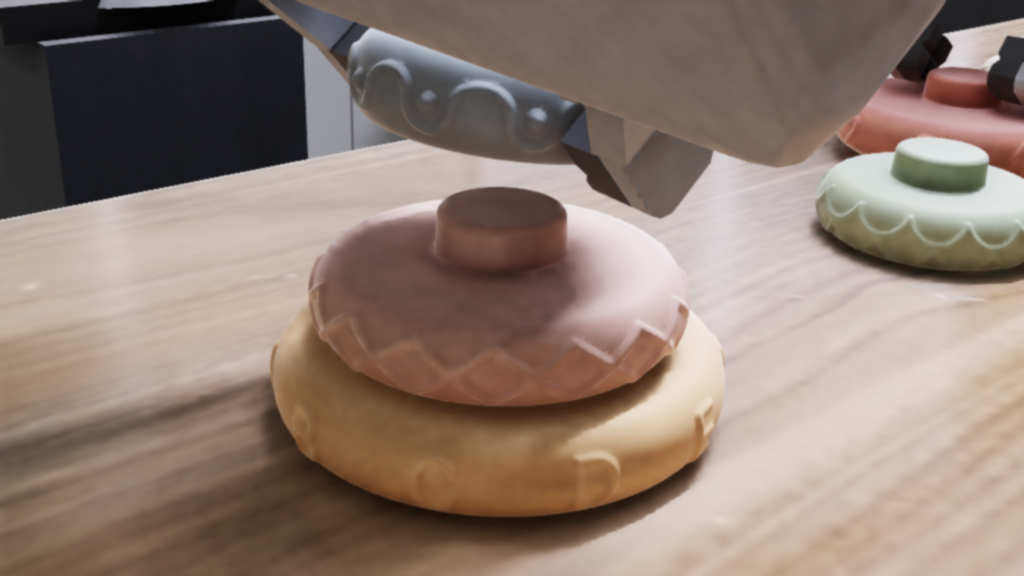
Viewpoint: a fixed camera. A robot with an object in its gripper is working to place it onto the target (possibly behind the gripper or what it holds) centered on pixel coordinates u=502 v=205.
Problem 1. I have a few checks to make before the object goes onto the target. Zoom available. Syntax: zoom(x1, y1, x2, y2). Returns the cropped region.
zoom(230, 0, 700, 470)
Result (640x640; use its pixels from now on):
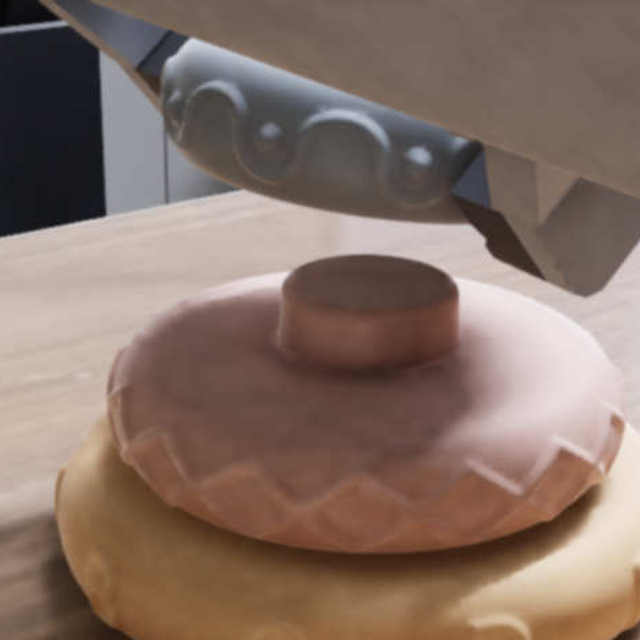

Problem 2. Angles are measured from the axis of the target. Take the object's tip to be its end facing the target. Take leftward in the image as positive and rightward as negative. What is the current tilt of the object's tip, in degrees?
6°

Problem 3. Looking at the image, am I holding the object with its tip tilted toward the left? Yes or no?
Yes

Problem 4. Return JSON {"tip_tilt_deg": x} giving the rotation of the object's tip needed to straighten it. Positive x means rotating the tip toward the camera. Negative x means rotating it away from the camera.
{"tip_tilt_deg": -4}

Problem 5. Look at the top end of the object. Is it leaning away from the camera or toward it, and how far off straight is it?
Away from the camera, 4 degrees

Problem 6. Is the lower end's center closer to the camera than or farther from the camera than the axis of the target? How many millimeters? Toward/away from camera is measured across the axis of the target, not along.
farther, 3.7 mm

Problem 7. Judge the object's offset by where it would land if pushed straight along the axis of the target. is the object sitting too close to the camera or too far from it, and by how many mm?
too far from the camera, 3.7 mm

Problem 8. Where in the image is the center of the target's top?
x=370, y=280

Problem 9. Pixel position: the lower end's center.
x=370, y=176

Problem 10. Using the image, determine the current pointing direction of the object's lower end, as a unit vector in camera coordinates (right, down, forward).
[-0.14, 0.93, 0.34]

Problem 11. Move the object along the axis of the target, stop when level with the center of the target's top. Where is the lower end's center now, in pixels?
x=367, y=271
